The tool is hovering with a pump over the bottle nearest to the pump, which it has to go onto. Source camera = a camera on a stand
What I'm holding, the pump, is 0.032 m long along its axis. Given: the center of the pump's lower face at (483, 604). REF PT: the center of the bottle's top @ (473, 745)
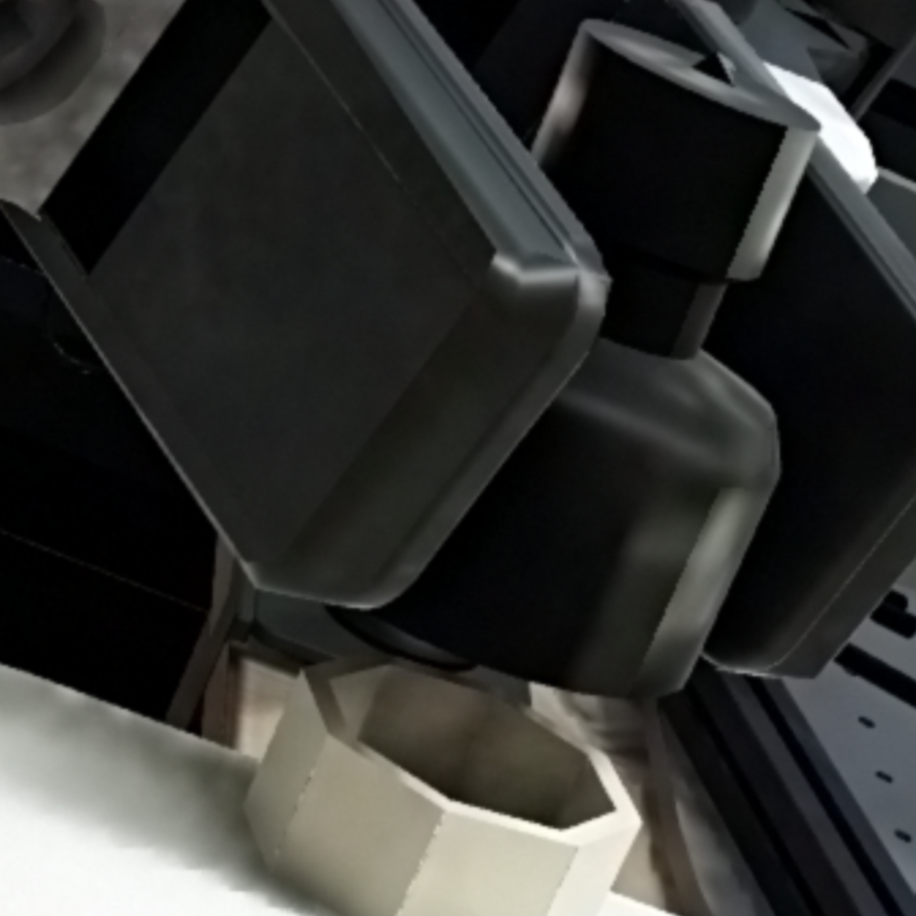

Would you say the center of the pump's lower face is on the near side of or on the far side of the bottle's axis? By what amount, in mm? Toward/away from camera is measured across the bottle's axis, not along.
1.3 mm to the far side
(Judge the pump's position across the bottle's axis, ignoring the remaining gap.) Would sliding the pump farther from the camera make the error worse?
Yes
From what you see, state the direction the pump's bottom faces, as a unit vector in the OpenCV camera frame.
[-0.41, 0.85, 0.35]
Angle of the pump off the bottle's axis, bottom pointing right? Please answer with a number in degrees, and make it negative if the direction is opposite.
1
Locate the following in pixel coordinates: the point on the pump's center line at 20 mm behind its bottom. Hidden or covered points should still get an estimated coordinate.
(627, 262)
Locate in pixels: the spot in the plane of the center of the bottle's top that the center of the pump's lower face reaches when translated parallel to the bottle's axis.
(432, 717)
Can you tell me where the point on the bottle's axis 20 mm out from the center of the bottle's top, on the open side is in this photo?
(623, 417)
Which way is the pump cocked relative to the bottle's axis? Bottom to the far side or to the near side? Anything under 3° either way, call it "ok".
ok
